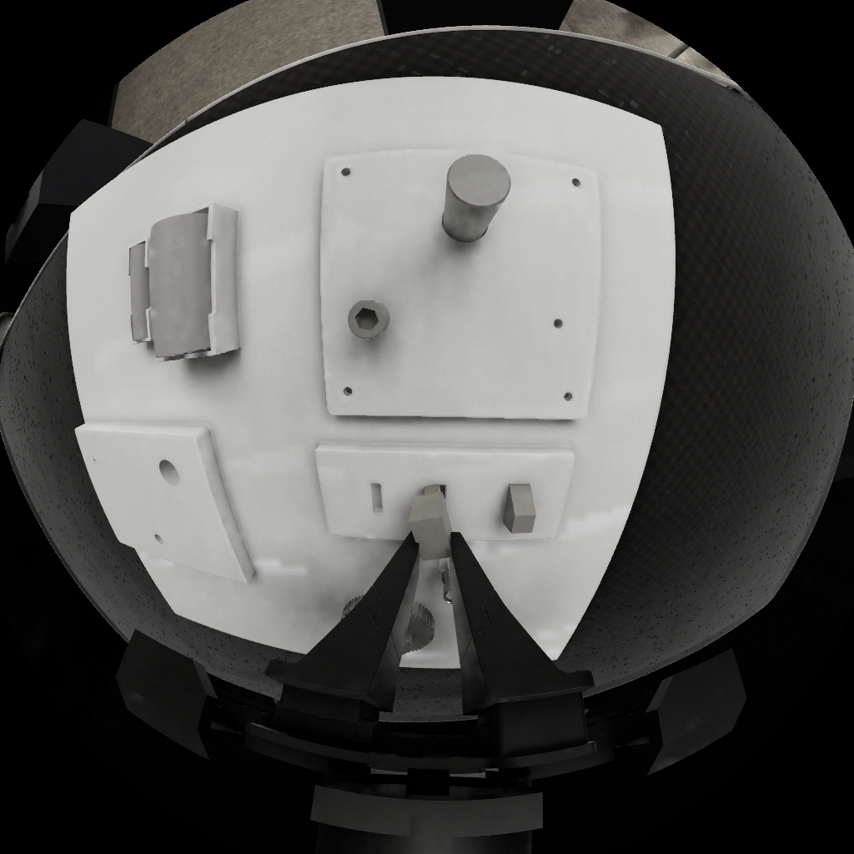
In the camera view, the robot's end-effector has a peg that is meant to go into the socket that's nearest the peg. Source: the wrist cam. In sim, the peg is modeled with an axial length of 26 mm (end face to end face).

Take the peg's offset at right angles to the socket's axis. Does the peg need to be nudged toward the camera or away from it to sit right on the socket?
Away from it
